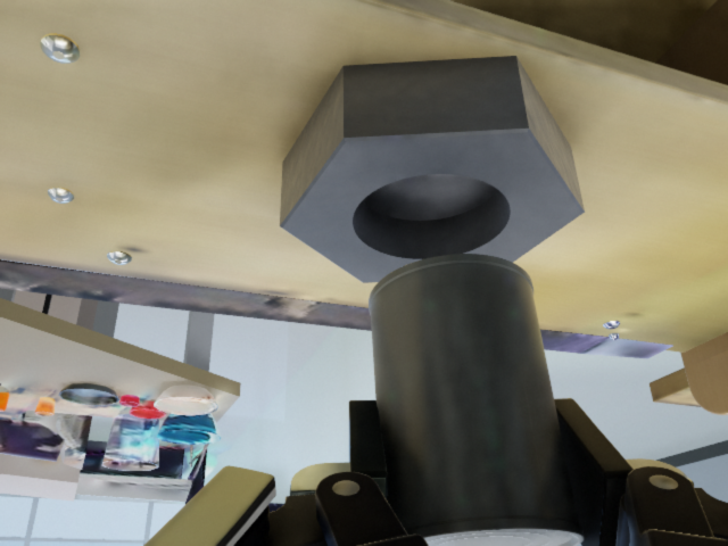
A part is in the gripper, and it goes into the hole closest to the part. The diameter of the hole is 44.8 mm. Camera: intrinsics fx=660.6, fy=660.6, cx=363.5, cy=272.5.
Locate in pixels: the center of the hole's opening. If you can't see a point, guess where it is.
[430, 221]
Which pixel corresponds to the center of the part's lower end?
[449, 298]
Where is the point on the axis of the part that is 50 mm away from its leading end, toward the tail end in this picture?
[475, 493]
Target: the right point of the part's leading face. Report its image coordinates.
[532, 289]
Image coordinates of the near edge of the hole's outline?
[426, 174]
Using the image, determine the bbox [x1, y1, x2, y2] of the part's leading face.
[368, 253, 532, 334]
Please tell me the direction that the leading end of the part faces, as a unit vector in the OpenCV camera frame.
[-0.04, -0.85, 0.52]
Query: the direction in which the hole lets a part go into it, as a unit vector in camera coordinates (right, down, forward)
[-0.02, -0.88, 0.47]
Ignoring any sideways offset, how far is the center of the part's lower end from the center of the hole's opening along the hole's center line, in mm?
26.4 mm
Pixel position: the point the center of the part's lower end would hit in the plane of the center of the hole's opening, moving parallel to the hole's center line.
[442, 213]
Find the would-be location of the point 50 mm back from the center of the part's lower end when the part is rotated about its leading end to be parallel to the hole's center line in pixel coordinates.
[467, 496]
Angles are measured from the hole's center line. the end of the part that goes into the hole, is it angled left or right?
left
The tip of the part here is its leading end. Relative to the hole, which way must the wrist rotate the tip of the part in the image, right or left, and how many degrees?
Right, 2.0 degrees
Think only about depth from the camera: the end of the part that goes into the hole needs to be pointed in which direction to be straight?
Toward the camera
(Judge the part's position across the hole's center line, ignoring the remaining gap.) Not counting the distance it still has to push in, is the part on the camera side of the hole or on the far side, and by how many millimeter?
On the camera side, 3.3 mm.
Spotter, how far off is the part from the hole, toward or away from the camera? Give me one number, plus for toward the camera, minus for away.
+3.3 mm
